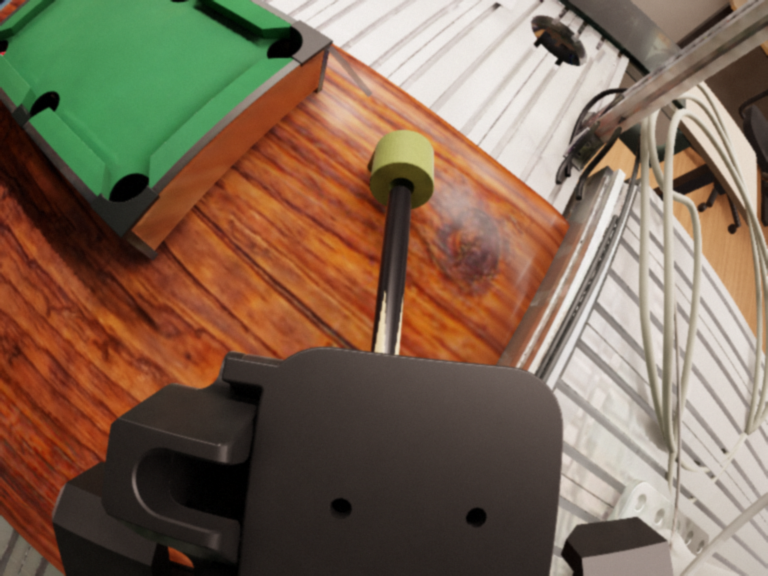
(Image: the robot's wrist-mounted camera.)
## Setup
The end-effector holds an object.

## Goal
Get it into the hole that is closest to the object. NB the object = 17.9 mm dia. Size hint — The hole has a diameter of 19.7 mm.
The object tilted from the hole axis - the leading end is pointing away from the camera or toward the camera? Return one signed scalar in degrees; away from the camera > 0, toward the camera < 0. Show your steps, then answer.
Leading end at (400, 192)
50 mm back along its center line: (395, 241)
If it were straight, that would be at (395, 242)
The difference has a component of 0.9 px toward the camera
At about 0.99 px/mm, that's 0.9 / 0.99 = 0.9 mm
Its rear end leans asin(0.9 / 50) = 1° that way, so its leading end points away from the camera
=> +1
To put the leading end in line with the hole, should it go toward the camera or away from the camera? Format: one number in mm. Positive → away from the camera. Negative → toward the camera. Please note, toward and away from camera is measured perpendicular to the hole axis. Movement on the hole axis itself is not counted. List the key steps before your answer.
Leading end at (400, 192), hole at (401, 187)
Gap along the axis ≈ 8.9 mm
Pushed straight in, it lands at (400, 184)
Its miss has a component of 2.8 px toward the camera
Scale that way ≈ 0.98 px/mm
Offset = 2.8 / 0.98 = 2.9 mm
=> +2.9
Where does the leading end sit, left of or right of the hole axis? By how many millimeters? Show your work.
Leading end at (400, 192), hole at (401, 187)
Gap along the axis ≈ 8.9 mm
Pushed straight in, it lands at (400, 184)
Its miss has a component of 0.9 px left
Scale that way ≈ 1.31 px/mm
Offset = 0.9 / 1.31 = 0.7 mm
=> 0.7 mm left
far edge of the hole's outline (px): (400, 197)
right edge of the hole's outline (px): (414, 188)
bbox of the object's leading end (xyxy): [390, 184, 410, 199]
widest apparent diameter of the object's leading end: 20 px
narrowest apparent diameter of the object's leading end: 15 px
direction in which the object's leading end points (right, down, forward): [0.09, -0.81, 0.58]
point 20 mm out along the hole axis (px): (400, 205)
